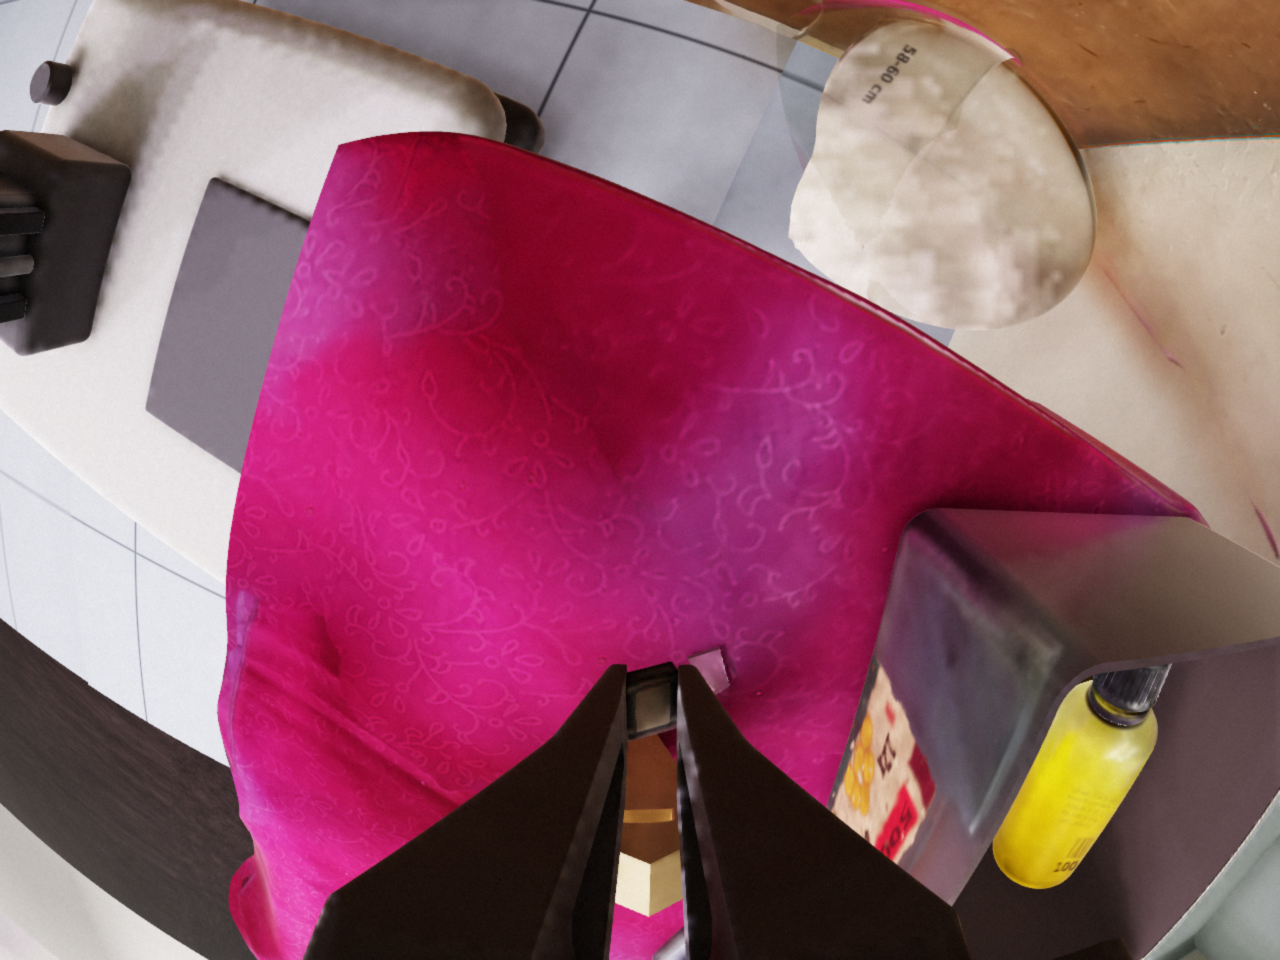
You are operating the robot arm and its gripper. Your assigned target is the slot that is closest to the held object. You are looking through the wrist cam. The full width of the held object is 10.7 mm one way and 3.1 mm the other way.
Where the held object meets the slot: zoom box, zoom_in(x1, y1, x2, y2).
zoom_in(520, 600, 800, 880)
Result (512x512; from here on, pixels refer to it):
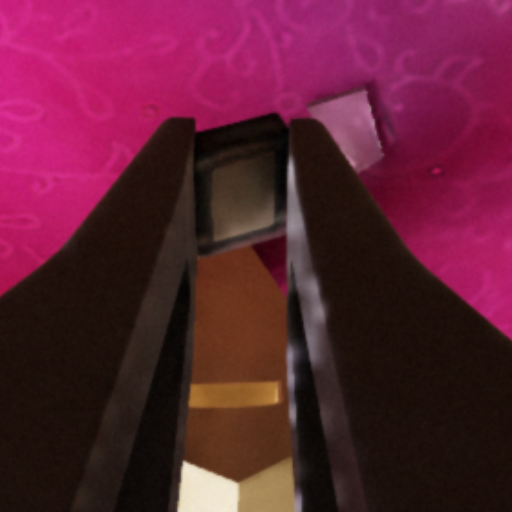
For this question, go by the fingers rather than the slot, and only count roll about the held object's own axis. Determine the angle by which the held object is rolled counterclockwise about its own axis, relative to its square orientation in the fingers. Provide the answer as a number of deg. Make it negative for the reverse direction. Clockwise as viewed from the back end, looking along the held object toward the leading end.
+23
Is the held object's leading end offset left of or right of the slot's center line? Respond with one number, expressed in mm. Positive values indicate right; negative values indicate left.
+0.5
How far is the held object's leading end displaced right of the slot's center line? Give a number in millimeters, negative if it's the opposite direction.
+0.5
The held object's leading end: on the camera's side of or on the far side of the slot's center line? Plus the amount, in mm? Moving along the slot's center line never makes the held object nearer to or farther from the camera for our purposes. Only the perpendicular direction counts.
Camera's side, 1.8 mm
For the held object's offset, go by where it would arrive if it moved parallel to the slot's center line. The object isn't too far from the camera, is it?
No, it isn't.
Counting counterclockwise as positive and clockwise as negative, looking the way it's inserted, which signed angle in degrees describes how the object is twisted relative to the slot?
18°
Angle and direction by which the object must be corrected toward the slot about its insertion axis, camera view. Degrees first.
18° clockwise
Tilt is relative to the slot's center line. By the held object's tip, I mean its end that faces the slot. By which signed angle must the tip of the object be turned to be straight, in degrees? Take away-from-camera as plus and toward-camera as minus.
-4°
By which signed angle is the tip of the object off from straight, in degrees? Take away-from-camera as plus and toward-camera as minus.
+4°
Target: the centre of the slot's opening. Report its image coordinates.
x=231, y=394
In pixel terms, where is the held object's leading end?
x=238, y=240
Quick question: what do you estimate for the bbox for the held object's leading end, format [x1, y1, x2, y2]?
[186, 218, 289, 262]
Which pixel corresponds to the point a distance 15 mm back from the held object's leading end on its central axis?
x=237, y=137
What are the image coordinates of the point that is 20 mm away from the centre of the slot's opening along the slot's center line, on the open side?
x=233, y=284
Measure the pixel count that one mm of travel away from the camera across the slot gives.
5.9
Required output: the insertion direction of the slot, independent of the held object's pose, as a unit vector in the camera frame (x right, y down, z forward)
[0.00, 0.95, 0.32]
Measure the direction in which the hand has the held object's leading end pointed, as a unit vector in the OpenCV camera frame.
[0.01, 0.92, 0.39]
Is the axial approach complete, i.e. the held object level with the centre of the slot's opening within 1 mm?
No
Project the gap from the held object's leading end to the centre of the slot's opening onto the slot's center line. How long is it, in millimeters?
28.6 mm
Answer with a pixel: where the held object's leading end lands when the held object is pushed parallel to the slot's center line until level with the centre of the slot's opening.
x=235, y=405
